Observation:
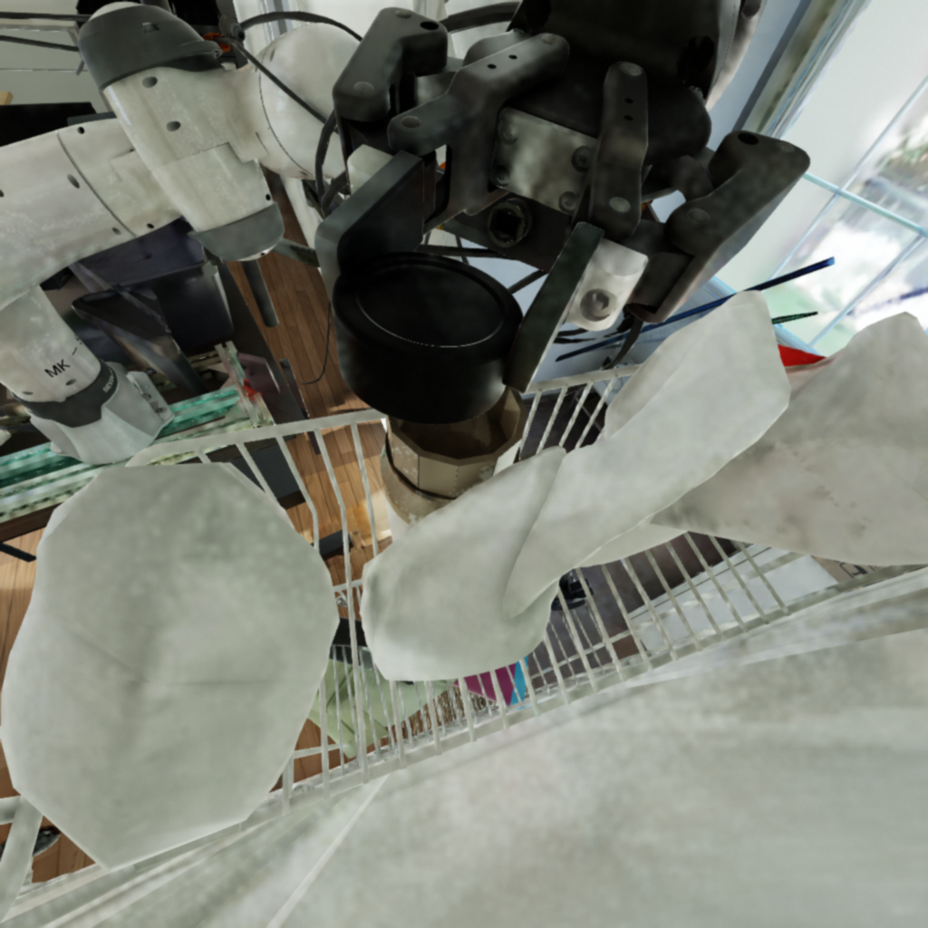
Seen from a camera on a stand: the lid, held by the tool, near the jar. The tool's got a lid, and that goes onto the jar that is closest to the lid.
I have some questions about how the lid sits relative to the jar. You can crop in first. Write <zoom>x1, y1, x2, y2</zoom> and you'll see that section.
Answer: <zoom>190, 210, 560, 580</zoom>
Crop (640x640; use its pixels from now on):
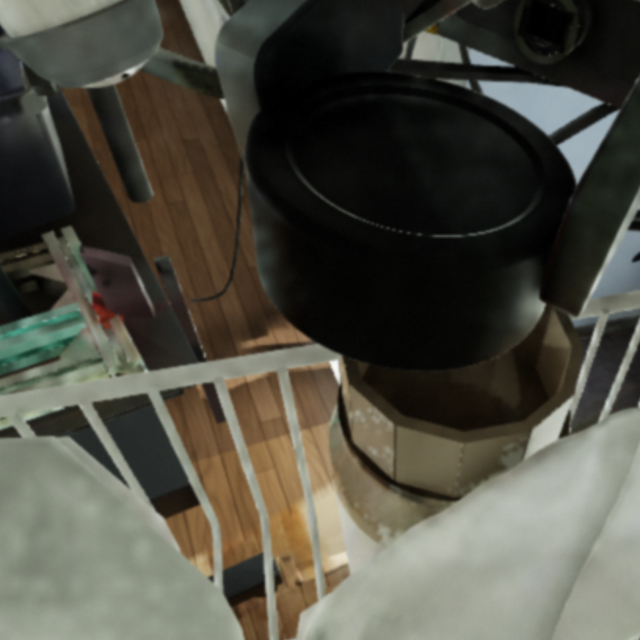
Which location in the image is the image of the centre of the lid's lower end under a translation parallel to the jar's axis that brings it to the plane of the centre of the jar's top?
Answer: (406, 296)
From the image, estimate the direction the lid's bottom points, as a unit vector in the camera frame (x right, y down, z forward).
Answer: [-0.19, 0.58, 0.79]
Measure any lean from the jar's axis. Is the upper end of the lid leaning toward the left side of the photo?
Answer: No
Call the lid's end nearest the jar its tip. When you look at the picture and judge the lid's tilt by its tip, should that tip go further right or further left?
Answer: The tip should go further right.
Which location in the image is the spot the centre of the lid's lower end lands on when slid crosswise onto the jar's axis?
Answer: (466, 309)
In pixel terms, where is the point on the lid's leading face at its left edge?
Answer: (259, 241)
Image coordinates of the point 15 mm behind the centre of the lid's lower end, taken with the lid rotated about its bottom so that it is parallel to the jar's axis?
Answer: (408, 180)
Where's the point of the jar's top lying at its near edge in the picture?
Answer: (459, 442)
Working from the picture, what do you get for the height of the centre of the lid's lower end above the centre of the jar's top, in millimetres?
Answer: 6.7 mm
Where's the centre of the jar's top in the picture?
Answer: (463, 339)
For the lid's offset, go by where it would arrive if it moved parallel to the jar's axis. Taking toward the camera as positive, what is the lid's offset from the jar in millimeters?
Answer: -8.5 mm
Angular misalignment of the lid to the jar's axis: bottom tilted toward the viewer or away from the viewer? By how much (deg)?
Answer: Toward, 2 deg
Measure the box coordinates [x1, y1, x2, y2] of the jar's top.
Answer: [337, 255, 582, 442]
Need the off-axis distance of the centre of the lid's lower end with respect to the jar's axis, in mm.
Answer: 12.8 mm
